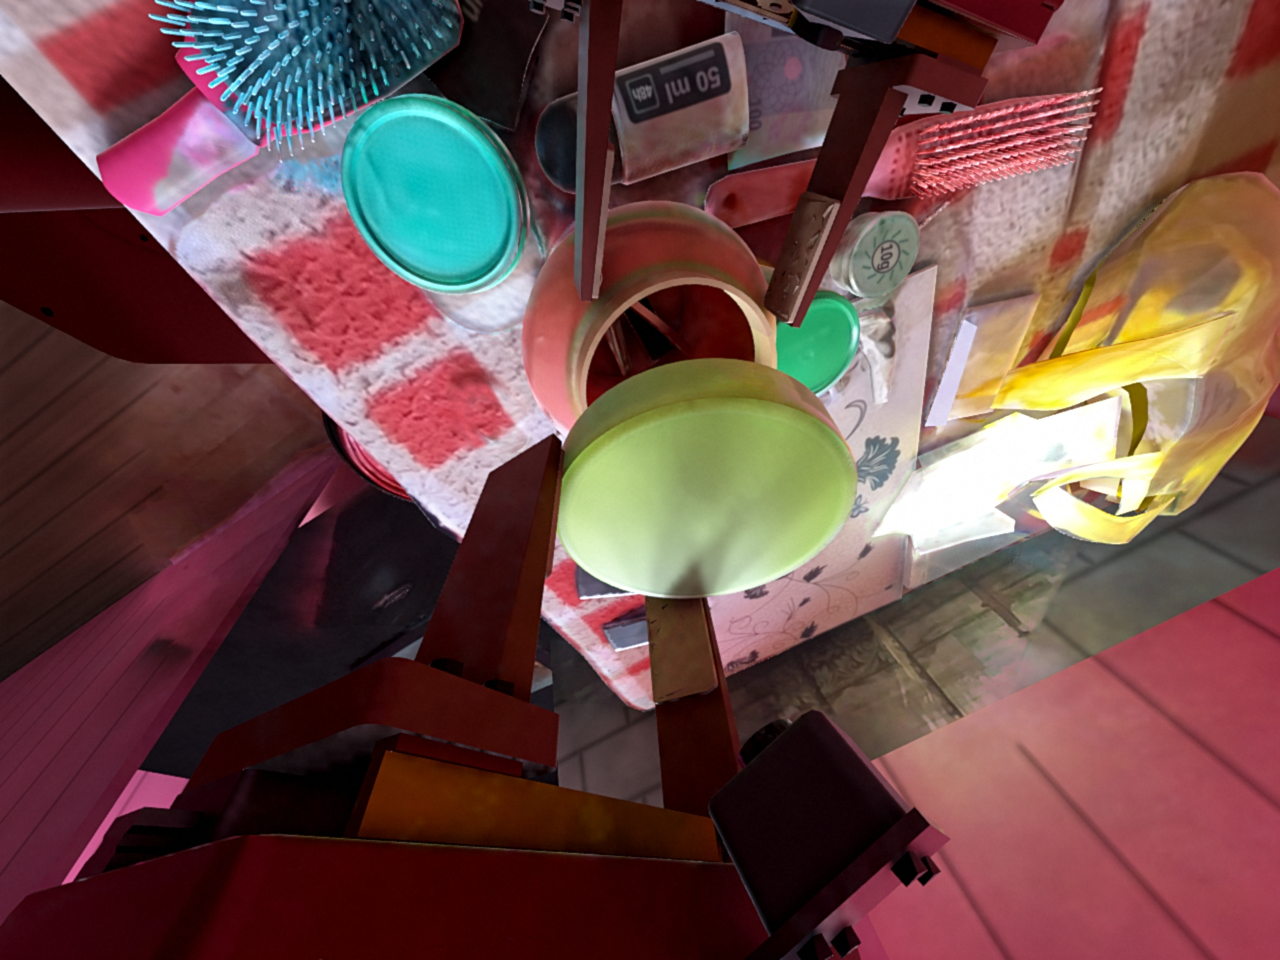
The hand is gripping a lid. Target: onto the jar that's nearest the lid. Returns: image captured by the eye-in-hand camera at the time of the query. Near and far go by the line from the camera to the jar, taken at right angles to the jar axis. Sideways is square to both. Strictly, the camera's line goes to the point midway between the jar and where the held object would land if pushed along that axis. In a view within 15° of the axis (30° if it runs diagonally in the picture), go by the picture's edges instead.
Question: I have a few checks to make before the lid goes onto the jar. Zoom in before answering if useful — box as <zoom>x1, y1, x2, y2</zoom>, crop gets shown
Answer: <zoom>460, 210, 950, 700</zoom>
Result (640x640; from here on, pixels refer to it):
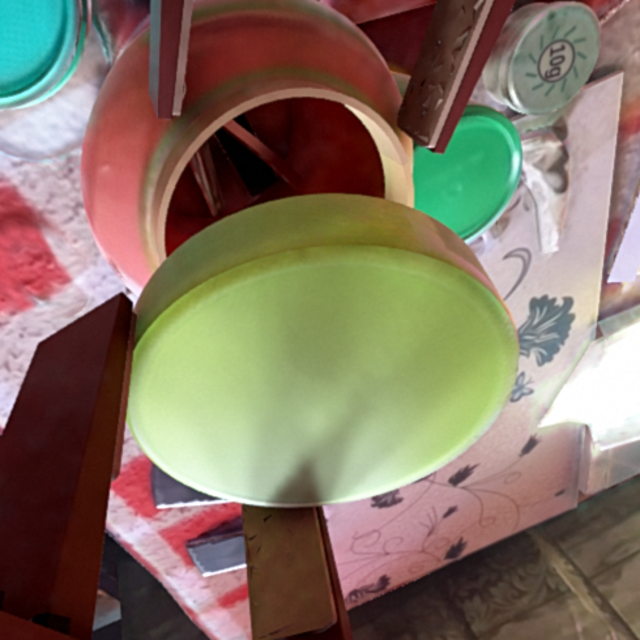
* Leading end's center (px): (307, 357)
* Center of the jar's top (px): (290, 234)
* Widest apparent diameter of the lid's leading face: 368 px
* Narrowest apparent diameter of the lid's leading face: 260 px
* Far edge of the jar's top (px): (345, 320)
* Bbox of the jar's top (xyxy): [157, 87, 412, 345]
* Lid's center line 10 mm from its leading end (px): (313, 389)
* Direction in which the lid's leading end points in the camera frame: [-0.03, -0.70, 0.71]
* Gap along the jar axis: 44.7 mm
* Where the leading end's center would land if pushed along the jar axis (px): (257, 273)

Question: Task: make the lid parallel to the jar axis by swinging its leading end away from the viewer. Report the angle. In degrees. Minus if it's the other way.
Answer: 1.4

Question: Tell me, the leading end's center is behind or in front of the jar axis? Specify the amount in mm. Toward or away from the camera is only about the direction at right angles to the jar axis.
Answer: 4.3 mm behind

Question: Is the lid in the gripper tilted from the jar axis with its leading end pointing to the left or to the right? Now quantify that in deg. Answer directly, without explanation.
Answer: 14.5° right

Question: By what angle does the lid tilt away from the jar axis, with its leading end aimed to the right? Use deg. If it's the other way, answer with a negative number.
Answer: 14.5

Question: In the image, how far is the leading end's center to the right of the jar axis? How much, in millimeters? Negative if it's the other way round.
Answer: -14.5
